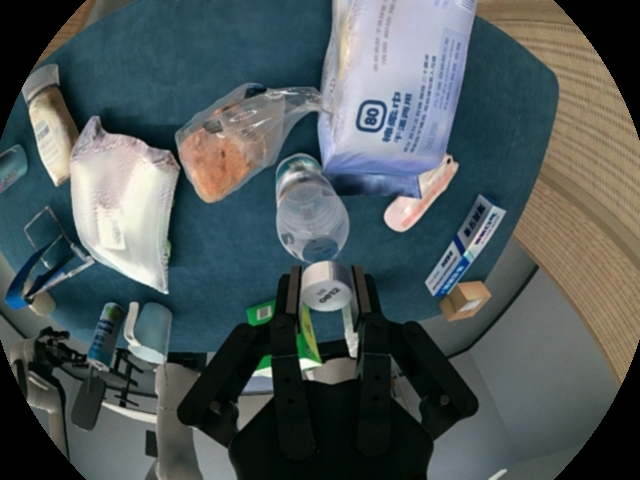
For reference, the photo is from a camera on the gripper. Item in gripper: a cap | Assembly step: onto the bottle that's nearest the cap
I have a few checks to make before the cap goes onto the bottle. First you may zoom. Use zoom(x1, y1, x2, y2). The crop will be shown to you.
zoom(280, 230, 380, 330)
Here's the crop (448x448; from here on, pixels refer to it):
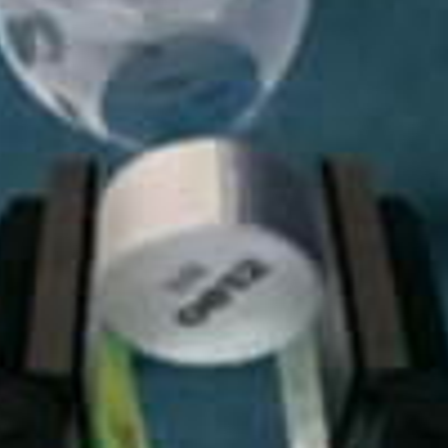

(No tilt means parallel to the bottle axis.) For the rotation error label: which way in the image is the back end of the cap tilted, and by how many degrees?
Left, 9.8°

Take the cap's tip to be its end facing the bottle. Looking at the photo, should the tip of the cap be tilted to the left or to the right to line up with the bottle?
To the left.

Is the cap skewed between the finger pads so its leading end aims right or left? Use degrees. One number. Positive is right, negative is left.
0.3

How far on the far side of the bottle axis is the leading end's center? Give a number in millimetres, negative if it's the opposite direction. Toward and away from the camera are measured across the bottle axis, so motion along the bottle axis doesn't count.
3

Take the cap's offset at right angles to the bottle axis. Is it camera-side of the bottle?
No.

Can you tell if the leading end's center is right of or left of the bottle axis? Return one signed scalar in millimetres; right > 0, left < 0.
-1
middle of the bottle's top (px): (200, 158)
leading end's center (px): (208, 213)
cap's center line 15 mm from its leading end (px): (211, 297)
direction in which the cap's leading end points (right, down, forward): [-0.01, -0.62, 0.79]
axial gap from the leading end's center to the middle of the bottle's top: 8 mm
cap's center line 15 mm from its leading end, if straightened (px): (231, 296)
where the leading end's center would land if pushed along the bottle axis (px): (198, 175)
